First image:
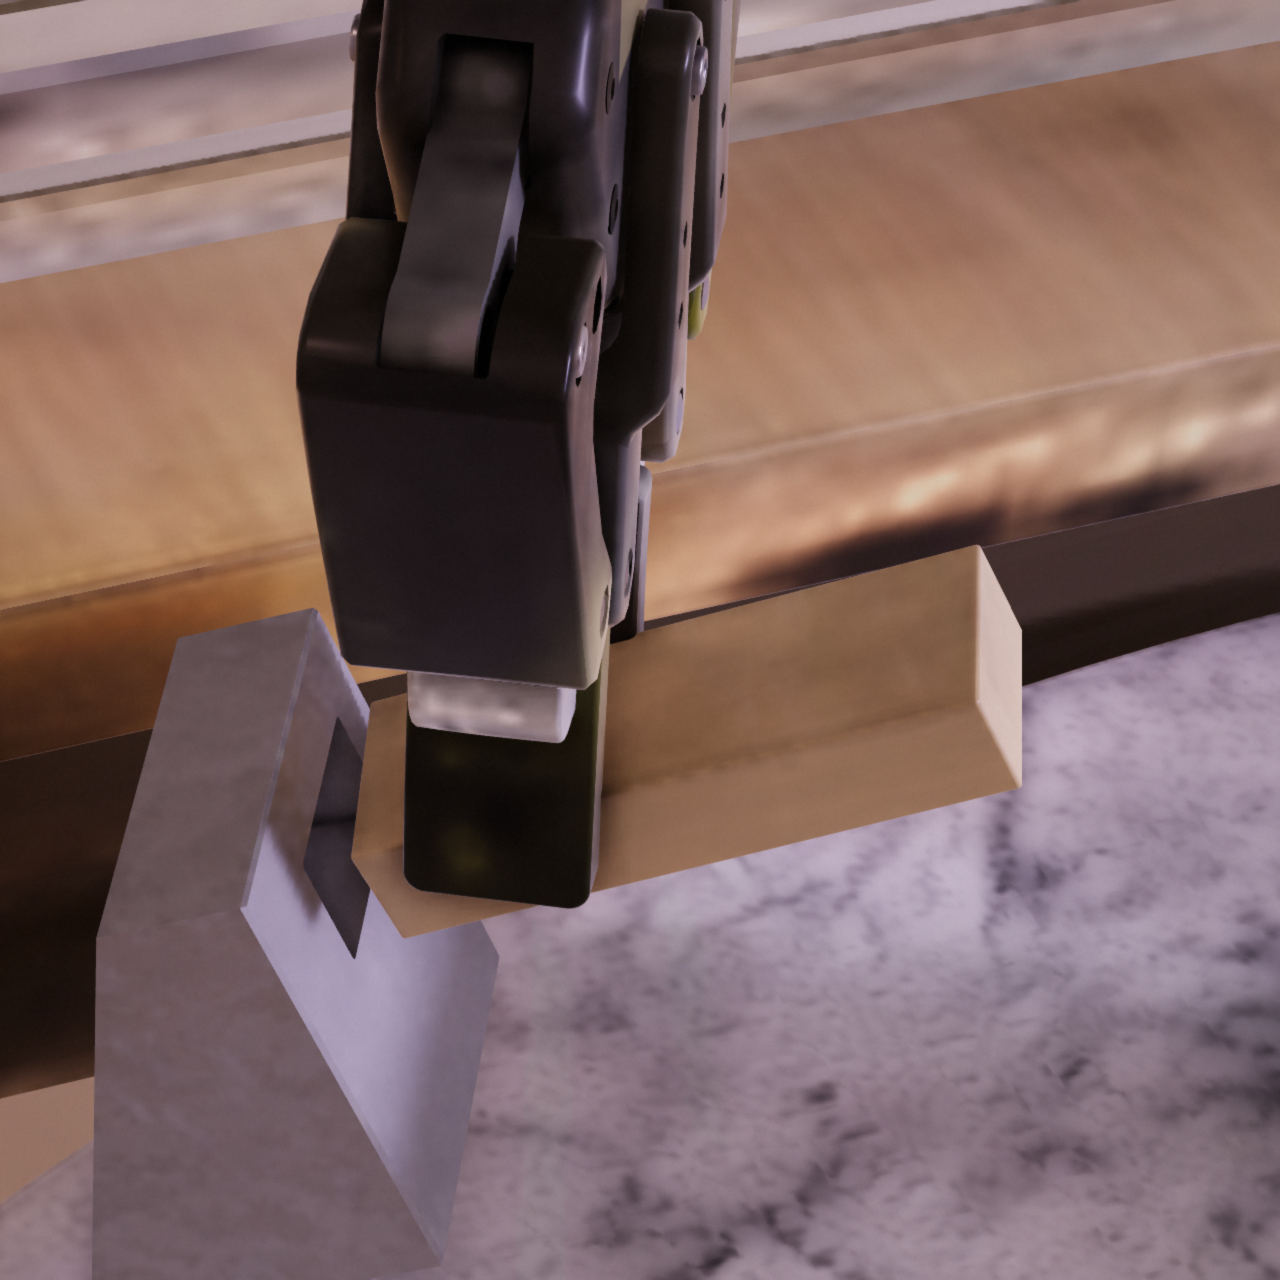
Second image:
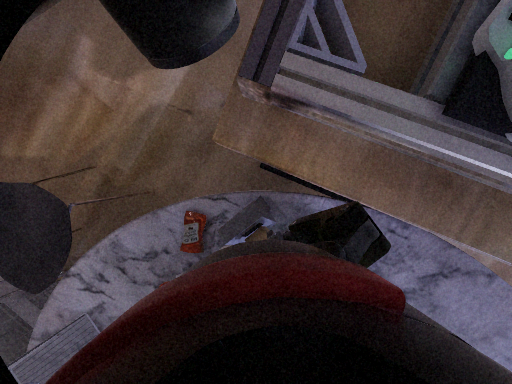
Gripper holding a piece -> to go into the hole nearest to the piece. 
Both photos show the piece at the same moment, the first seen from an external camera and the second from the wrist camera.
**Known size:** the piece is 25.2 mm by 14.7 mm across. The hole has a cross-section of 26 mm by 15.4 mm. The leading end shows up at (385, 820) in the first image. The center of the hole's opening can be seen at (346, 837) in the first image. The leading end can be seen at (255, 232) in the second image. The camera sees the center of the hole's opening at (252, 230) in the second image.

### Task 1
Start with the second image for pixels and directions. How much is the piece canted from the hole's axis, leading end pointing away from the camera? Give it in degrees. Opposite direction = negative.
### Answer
2
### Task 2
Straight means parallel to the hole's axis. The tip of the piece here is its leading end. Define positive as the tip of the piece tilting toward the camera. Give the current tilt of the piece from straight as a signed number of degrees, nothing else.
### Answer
-2
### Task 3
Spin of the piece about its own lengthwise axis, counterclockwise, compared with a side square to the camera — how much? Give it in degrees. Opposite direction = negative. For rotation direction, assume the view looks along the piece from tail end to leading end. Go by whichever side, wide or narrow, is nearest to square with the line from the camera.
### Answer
21
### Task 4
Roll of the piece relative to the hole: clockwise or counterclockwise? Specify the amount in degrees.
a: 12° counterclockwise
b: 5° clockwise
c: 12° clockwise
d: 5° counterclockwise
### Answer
d
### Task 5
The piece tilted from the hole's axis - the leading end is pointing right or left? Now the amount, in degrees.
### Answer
1° left
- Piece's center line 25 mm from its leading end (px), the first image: (584, 769)
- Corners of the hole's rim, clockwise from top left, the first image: (337, 714), (387, 809), (354, 961), (302, 865)
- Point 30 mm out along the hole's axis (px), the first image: (586, 786)
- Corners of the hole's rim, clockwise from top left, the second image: (240, 236), (259, 222), (263, 224), (246, 236)
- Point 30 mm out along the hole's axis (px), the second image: (266, 254)
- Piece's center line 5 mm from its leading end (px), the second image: (258, 236)
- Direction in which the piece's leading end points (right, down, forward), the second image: [-0.51, -0.72, 0.46]
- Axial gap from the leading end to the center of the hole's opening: 4.7 mm
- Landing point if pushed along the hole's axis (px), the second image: (253, 229)
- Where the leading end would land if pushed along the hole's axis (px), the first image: (348, 828)
